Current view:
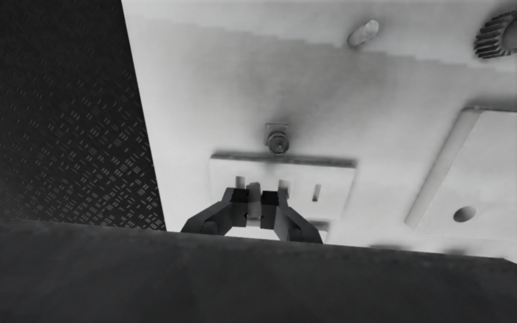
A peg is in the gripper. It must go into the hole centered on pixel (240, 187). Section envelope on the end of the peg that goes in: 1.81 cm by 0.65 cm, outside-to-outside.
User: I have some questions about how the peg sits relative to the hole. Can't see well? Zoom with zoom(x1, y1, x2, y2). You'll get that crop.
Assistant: zoom(200, 130, 310, 240)
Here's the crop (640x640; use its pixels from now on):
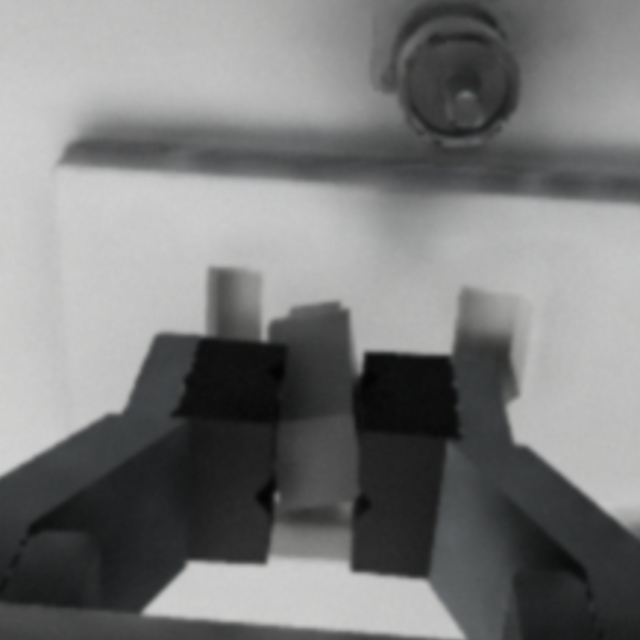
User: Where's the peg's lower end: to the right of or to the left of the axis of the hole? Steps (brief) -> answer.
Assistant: Leading end at [326, 371], hole at [233, 331]
Gap along the axis ≈ 14.9 mm
Pushed straight in, it lands at [329, 312]
Its miss has a component of 92.2 px right
Scale that way ≈ 6.97 px/mm
Offset = 92.2 / 6.97 = 13.2 mm
Final answer: Right
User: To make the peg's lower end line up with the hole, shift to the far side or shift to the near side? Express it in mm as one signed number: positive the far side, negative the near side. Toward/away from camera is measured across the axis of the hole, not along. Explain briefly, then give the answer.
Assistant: Leading end at [326, 371], hole at [233, 331]
Gap along the axis ≈ 14.9 mm
Pushed straight in, it lands at [329, 312]
Its miss has a component of 33.0 px to the near side
Scale that way ≈ 6.03 px/mm
Offset = 33.0 / 6.03 = 5.5 mm
Final answer: 5.5
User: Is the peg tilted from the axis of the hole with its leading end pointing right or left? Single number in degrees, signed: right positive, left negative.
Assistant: 2
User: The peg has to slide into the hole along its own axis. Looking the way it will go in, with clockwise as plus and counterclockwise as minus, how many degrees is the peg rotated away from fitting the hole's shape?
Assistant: -13°
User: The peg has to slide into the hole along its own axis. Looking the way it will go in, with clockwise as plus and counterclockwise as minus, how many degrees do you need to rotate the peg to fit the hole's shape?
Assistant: +13°
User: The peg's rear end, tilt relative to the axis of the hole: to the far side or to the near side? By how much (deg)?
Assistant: Near side, 13 degrees
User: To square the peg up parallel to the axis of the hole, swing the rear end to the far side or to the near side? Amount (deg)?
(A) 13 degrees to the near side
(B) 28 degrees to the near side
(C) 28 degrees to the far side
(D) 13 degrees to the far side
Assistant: D
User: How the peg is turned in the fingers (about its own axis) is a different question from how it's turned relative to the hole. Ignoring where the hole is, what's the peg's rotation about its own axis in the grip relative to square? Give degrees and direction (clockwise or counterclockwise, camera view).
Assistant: 13° counterclockwise
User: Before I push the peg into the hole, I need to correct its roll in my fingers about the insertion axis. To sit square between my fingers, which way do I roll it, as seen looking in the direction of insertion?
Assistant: Clockwise
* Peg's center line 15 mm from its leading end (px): [321, 419]
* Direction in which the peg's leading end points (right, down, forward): [0.02, -0.16, 0.99]
